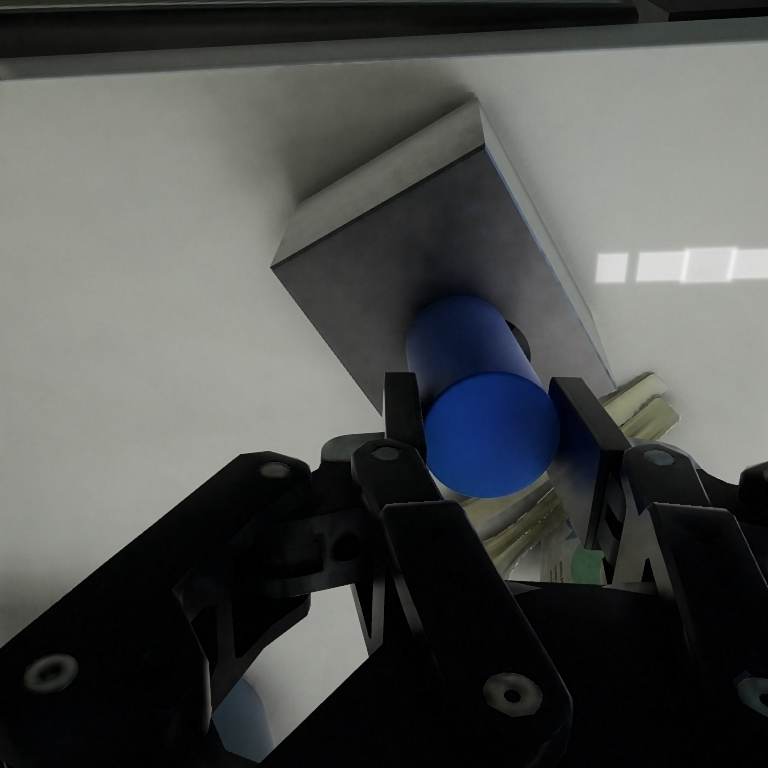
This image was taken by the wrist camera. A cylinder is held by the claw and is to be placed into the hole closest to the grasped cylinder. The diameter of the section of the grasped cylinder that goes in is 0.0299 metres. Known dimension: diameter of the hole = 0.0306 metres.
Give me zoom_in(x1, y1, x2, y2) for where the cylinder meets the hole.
zoom_in(290, 200, 710, 620)
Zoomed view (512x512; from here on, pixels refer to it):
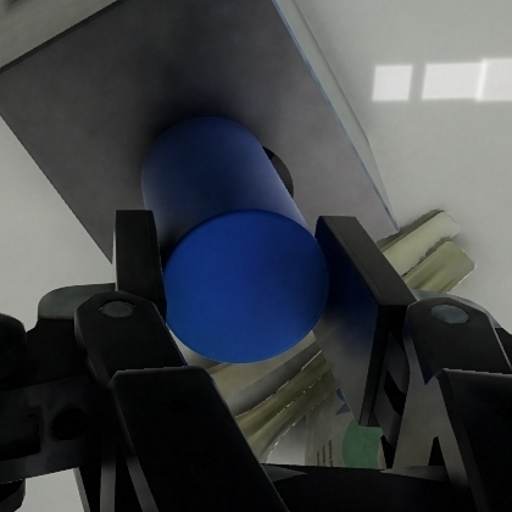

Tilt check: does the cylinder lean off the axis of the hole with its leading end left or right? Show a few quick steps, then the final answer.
Leading end at (204, 178)
50 mm back along its center line: (235, 268)
If it were straight, that would be at (210, 314)
The difference has a component of 27.7 px right
At about 5.44 px/mm, that's 27.7 / 5.44 = 5.1 mm
Its tail end leans asin(5.1 / 50) = 6° that way, so its leading end points left
Answer: left

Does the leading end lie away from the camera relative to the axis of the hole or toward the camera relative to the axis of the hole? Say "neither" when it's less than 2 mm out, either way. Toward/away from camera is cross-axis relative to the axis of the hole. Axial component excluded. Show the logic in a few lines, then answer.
Leading end at (204, 178), hole at (228, 195)
Gap along the axis ≈ 3.1 mm
Pushed straight in, it lands at (204, 171)
Its miss has a component of 25.5 px toward the camera
Scale that way ≈ 3.61 px/mm
Offset = 25.5 / 3.61 = 7.1 mm
Answer: toward

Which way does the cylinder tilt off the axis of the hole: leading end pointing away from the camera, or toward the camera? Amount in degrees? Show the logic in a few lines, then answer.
Leading end at (204, 178)
50 mm back along its center line: (235, 268)
If it were straight, that would be at (210, 314)
The difference has a component of 41.1 px toward the camera
At about 4.28 px/mm, that's 41.1 / 4.28 = 9.6 mm
Its tail end leans asin(9.6 / 50) = 11° that way, so its leading end points away from the camera
Answer: away, 11°

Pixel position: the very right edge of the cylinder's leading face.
(268, 171)

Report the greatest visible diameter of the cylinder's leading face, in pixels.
129 px

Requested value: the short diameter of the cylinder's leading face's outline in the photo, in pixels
119 px

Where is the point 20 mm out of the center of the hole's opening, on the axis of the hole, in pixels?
(232, 243)

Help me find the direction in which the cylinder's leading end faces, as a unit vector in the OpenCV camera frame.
[-0.02, -0.38, 0.93]

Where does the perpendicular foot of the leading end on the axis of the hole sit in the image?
(229, 202)

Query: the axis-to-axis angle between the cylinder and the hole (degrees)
13°
